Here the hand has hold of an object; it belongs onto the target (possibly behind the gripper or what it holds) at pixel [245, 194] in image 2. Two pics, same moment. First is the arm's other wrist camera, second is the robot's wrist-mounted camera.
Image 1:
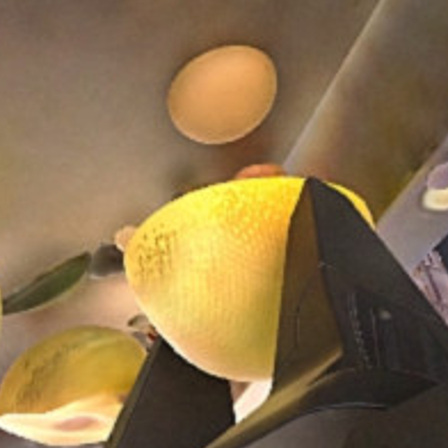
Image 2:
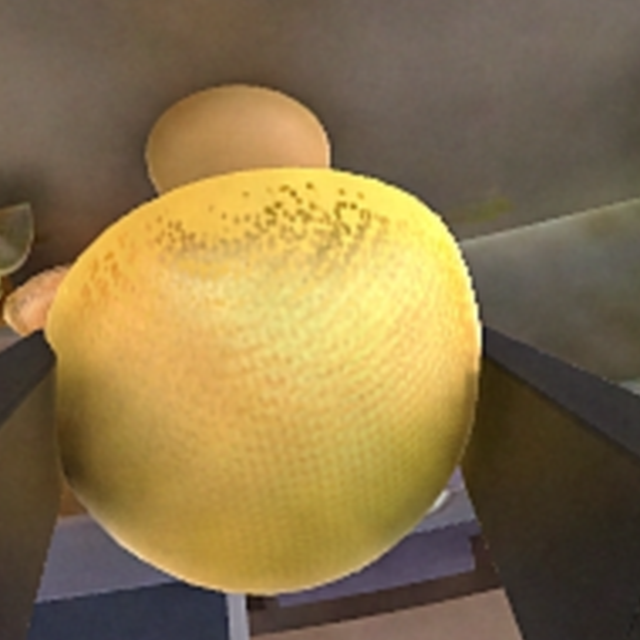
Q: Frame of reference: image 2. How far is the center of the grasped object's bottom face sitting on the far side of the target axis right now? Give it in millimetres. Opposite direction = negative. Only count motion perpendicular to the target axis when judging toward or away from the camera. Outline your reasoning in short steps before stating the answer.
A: Image 2: leading end at (269, 359), target at (245, 194)
Image 1: leading end at (254, 248), target at (230, 122)
Let g be the gap along the axis, d the offset away from image 2's camera, and s the offset to the right in image 2
s ≈ -0.1 mm
In image 2 it looks 21.6 mm out along the axis: 0.57 g + 0.82 d = 21.6
In image 1 it looks -2.1 mm across the axis (right is positive): 0.82 d + 0.57 s = -2.1
Solving: g = 41.5 mm, d = -2.5 mm
Answer: -2.5
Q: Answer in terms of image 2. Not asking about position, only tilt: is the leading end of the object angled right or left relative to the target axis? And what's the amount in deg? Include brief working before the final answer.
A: Leading end at (269, 359)
30 mm back along its center line: (285, 562)
If it were straight, that would be at (298, 554)
The difference has a component of 13.9 px left
At about 9.41 px/mm, that's 13.9 / 9.41 = 1.5 mm
Its back end leans asin(1.5 / 30) = 3° that way, so its leading end points right
Answer: Right, 3°
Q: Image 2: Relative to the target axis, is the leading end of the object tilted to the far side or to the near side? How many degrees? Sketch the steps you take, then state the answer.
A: If it were straight, the object would be seen about 45° from end-on
It's seen about 48° from end-on
Its back end leans 48 - 45 = 3° to the far side, so its leading end points to the near side
Answer: Near side, 3°
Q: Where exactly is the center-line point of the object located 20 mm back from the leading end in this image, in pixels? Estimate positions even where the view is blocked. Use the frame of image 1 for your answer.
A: (276, 326)
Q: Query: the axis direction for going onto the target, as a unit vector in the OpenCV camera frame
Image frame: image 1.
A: [-0.22, -0.81, 0.54]
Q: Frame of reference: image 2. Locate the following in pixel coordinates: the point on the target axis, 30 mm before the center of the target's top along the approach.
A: (263, 313)
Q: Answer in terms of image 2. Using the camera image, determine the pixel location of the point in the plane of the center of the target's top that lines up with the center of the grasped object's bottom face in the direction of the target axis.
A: (242, 182)
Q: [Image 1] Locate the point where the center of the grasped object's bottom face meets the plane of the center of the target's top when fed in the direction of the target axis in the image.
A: (221, 121)
